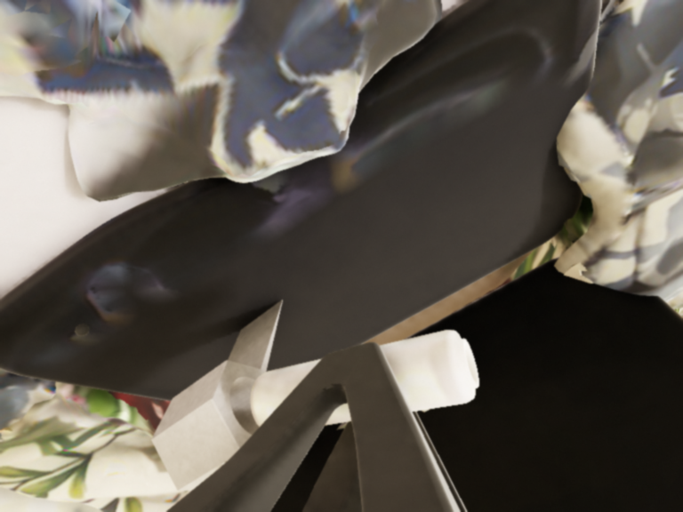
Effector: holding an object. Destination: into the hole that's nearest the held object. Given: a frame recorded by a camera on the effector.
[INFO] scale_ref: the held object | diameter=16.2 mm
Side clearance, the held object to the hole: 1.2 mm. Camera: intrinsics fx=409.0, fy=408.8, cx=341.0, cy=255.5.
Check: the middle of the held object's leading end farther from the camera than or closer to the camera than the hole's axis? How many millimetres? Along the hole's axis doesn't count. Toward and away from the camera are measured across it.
5 mm closer
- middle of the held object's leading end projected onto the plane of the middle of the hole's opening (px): [245, 415]
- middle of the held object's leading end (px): [263, 403]
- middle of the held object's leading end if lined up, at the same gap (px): [271, 394]
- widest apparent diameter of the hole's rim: 64 px
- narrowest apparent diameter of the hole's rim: 41 px
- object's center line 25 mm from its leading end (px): [342, 387]
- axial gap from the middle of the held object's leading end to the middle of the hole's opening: 7 mm

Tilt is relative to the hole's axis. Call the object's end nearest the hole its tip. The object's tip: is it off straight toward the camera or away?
Away, by 4°.

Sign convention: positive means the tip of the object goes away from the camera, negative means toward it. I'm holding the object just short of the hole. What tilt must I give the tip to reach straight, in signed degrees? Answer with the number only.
-4

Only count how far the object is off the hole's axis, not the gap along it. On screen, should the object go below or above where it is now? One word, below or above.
above

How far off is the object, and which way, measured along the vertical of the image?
1 mm toward the bottom
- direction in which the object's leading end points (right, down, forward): [-0.87, 0.30, 0.39]
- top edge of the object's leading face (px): [256, 377]
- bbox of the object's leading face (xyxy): [246, 376, 279, 431]
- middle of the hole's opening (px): [253, 405]
